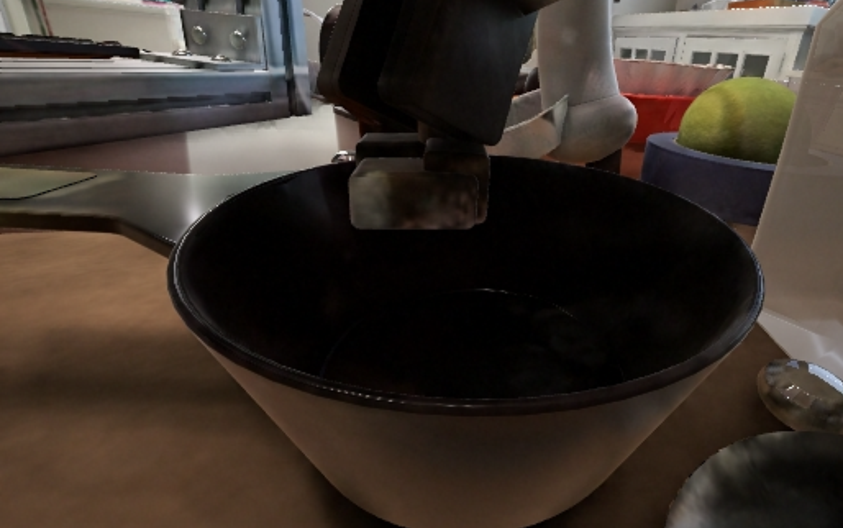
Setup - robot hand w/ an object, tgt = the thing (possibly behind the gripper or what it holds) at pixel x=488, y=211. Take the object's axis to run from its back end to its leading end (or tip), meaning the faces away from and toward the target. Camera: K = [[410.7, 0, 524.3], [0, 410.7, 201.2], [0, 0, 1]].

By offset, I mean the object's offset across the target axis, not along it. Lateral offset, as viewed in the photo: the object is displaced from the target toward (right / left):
Left
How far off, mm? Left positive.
14 mm
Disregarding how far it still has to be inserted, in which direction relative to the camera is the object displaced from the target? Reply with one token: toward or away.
away
